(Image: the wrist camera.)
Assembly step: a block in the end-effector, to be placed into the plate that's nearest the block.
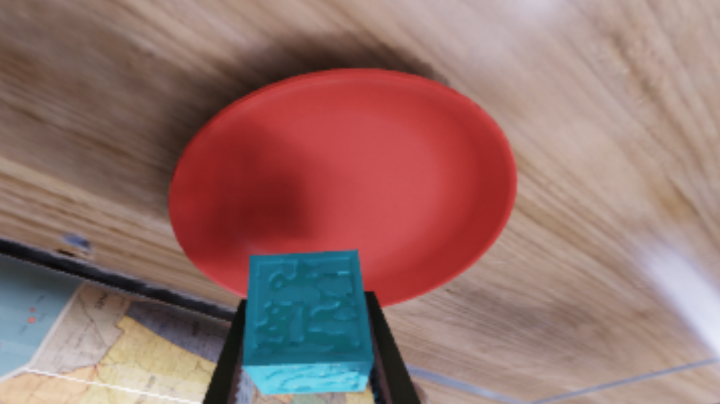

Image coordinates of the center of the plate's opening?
(337, 234)

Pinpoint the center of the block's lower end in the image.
(306, 278)

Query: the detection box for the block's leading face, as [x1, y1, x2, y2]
[249, 249, 358, 301]

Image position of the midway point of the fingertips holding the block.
(308, 313)

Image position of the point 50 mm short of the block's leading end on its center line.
(310, 380)

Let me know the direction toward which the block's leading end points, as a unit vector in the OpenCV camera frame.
[-0.02, -0.81, 0.58]

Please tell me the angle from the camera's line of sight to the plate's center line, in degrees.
49.5°

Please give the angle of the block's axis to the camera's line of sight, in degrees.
61.6°

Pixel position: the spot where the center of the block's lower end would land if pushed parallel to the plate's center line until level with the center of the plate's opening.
(305, 250)

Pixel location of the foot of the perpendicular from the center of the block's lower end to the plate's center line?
(340, 263)

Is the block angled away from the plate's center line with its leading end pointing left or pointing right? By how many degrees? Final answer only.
left, 0.6°

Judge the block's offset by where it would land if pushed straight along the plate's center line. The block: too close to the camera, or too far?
Too far

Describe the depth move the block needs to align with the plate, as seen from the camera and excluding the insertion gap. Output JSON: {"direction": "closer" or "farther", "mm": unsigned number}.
{"direction": "closer", "mm": 12}

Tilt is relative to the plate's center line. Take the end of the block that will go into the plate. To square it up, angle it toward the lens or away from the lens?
Away from the lens

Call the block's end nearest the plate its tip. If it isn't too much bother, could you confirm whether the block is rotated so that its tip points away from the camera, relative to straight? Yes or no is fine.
No
